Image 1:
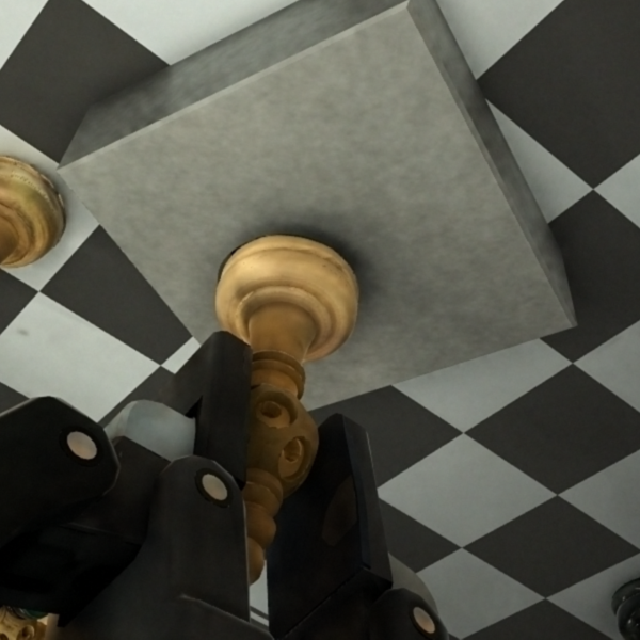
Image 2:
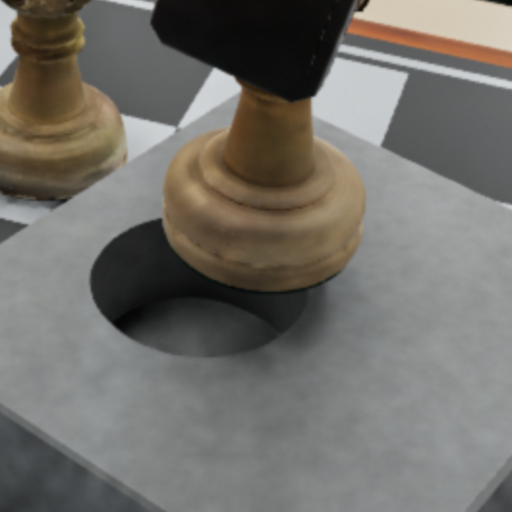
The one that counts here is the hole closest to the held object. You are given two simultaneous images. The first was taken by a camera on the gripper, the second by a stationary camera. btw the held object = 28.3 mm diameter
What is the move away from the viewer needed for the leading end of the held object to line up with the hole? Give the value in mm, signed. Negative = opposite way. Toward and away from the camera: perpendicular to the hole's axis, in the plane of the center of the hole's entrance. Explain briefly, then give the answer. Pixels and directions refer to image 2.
Image 2: leading end at (260, 231), hole at (198, 281)
Image 1: leading end at (289, 286), hole at (287, 291)
Let g be the gap along the axis, d the offset away from image 2's camera, and s the offset to the right in image 2
s ≈ 8.1 mm
In image 2 it looks 7.7 mm out along the axis: 0.77 g + 0.64 d - 0.02 s = 7.7
In image 1 it looks 0.3 mm across the axis (right is positive): -0.94 d + 0.33 s = 0.3
Solving: g = 8.1 mm, d = 2.5 mm
=> -2.5
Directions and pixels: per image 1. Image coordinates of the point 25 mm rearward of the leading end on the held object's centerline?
(276, 374)
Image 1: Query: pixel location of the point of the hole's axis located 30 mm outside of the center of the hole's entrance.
(272, 393)
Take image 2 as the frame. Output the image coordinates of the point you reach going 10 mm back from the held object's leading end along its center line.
(267, 173)
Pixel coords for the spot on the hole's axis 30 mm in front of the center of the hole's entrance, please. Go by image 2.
(212, 105)
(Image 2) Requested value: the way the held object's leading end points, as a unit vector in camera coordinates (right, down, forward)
[-0.11, 0.82, 0.56]
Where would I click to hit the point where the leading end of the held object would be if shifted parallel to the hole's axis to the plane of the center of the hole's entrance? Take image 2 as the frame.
(255, 275)
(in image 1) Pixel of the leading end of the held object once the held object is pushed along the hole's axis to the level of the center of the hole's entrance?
(293, 261)
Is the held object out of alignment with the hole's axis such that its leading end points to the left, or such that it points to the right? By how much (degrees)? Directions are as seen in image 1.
0 degrees
